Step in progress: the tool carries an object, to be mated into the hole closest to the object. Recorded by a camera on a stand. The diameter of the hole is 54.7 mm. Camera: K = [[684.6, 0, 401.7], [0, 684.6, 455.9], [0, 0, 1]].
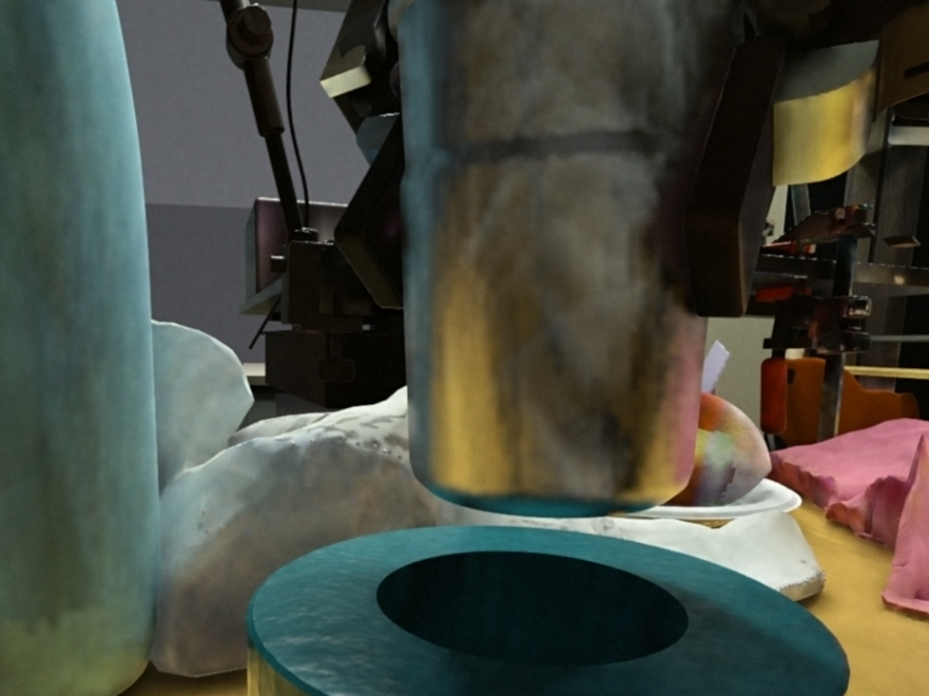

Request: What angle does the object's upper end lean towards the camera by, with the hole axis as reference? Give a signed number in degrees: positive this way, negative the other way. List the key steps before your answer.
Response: Lower end at (544, 484)
50 mm back along its center line: (552, 217)
If it were straight, that would be at (558, 219)
The difference has a component of 3.2 px nearer to the camera
At about 0.98 px/mm, that's 3.2 / 0.98 = 3.3 mm
Its upper end leans asin(3.3 / 50) = 4° that way, so its lower end points further from the camera
Final answer: 4
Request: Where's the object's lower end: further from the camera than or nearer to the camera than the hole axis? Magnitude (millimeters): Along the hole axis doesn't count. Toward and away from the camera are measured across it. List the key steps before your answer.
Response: Lower end at (544, 484), hole at (526, 596)
Gap along the axis ≈ 18.1 mm
Pushed straight in, it lands at (540, 572)
Its miss has a component of 24.3 px further from the camera
Scale that way ≈ 1.76 px/mm
Offset = 24.3 / 1.76 = 13.8 mm
Final answer: Further, 13.8 mm
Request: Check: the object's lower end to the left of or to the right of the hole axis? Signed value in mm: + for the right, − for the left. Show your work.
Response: Lower end at (544, 484), hole at (526, 596)
Gap along the axis ≈ 18.1 mm
Pushed straight in, it lands at (540, 572)
Its miss has a component of 12.7 px to the right
Scale that way ≈ 5.33 px/mm
Offset = 12.7 / 5.33 = 2.4 mm
Final answer: 2.4
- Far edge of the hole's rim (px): (529, 552)
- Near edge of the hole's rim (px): (521, 663)
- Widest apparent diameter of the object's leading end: 257 px
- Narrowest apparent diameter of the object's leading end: 67 px
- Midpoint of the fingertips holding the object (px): (511, 293)
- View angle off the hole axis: 70 deg
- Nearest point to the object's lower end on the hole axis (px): (531, 499)
